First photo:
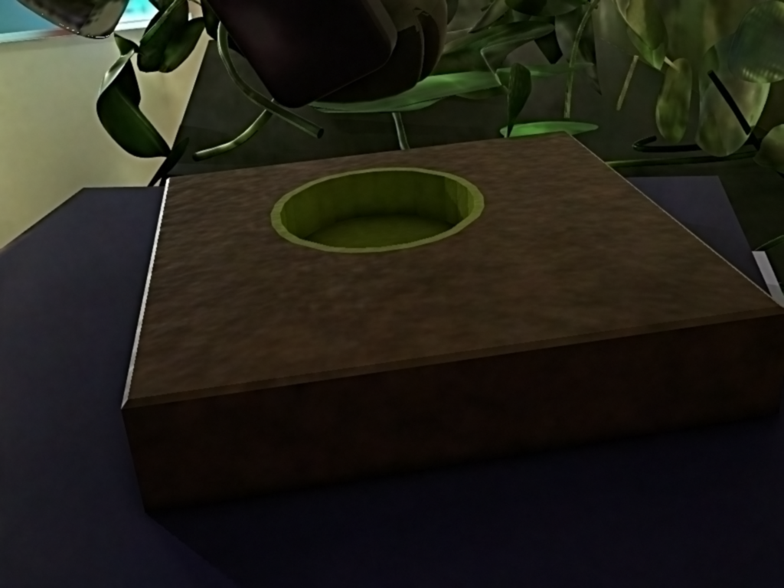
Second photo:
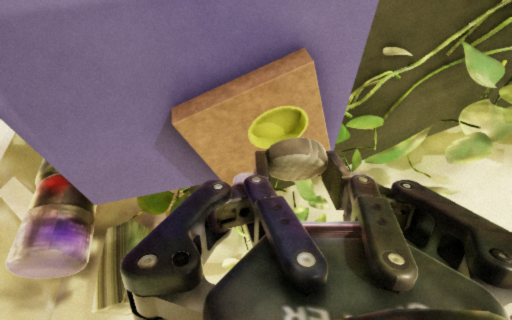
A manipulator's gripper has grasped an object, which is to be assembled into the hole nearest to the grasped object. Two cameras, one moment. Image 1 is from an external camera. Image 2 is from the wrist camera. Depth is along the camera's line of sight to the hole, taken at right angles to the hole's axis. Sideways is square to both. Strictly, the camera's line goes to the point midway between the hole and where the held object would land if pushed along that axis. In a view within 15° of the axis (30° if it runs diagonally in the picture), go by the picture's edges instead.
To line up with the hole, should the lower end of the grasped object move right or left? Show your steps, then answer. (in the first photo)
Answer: Leading end at (345, 64), hole at (376, 205)
Gap along the axis ≈ 26.6 mm
Pushed straight in, it lands at (358, 200)
Its miss has a component of 17.9 px left
Scale that way ≈ 5.16 px/mm
Offset = 17.9 / 5.16 = 3.5 mm
=> right

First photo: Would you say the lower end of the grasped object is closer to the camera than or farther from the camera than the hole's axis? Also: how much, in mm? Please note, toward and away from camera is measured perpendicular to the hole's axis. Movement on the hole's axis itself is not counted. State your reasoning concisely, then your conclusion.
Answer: The first photo: leading end at (345, 64), hole at (376, 205)
The second photo: leading end at (293, 150), hole at (278, 129)
Let g be the gap along the axis, d the offset away from the first photo's camera, and s the offset to the right in the first photo
s ≈ -3.5 mm
In the first photo it looks 26.2 mm out along the axis: 0.94 g + 0.34 d = 26.2
In the second photo it looks 3.8 mm across the axis (right is positive): 1.0 d - 0.1 s = 3.8
Solving: g = 26.6 mm, d = 3.4 mm
=> farther, 3.4 mm

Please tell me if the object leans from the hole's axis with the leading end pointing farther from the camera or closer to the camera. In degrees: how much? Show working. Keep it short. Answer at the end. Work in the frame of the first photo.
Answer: If it were straight, the object would be seen about 79° from end-on
It's seen about 65° from end-on
Its tail end leans 79 - 65 = 14° closer to the camera, so its leading end points farther from the camera
=> farther, 14 deg

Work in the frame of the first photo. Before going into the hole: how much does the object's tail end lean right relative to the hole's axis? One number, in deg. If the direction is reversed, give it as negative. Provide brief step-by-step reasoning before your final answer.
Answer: Leading end at (345, 64)
10 mm back along its center line: (344, 11)
If it were straight, that would be at (340, 7)
The difference has a component of 4.1 px right
At about 5.63 px/mm, that's 4.1 / 5.63 = 0.7 mm
Its tail end leans asin(0.7 / 10) = 4° that way, so its leading end points left
=> 4
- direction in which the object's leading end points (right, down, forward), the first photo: [-0.01, 0.78, 0.62]
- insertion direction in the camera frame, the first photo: [0.07, 0.90, 0.43]
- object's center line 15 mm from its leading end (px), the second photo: (295, 170)
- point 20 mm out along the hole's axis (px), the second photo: (286, 148)
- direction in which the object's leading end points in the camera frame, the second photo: [-0.01, -0.84, 0.54]
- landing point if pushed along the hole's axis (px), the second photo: (282, 124)

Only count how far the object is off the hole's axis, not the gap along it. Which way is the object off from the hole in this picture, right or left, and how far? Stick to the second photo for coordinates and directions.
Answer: Right, 3.8 mm

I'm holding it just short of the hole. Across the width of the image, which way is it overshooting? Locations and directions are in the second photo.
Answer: To the right.
